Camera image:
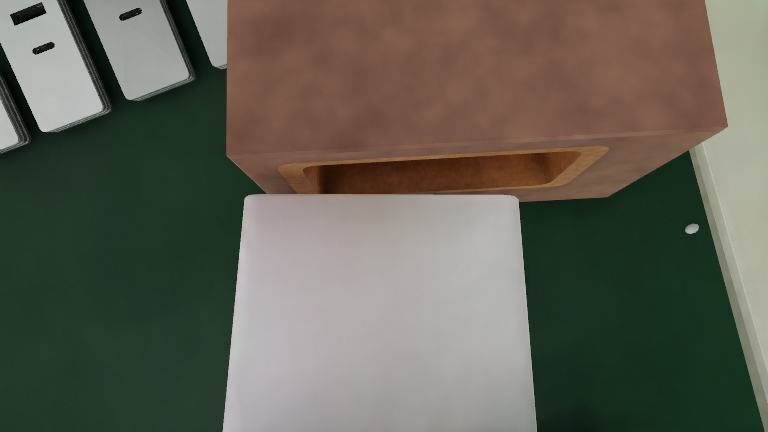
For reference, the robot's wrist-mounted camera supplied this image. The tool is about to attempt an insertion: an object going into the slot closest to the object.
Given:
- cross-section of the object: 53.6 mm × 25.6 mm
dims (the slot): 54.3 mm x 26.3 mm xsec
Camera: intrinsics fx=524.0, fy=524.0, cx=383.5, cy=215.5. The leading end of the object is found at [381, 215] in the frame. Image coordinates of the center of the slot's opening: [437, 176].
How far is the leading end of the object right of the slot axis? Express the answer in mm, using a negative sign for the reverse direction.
-12

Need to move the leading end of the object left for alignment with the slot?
No

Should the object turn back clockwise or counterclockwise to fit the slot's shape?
counterclockwise

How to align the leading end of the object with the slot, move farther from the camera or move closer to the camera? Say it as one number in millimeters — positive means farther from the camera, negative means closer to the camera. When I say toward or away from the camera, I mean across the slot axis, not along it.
-1

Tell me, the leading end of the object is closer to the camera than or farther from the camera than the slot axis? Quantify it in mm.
Farther, 1 mm

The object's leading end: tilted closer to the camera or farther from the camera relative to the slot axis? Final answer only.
Farther

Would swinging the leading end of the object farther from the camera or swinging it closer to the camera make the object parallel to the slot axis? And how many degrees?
Closer, 7°

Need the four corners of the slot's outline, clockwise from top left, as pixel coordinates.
[299, 166], [587, 150], [548, 184], [320, 197]

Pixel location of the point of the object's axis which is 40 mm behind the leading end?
[380, 415]

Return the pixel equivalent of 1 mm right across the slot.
4.7

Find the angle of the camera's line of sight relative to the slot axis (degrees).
75°

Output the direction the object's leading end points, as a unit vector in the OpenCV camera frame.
[0.00, -0.95, 0.31]
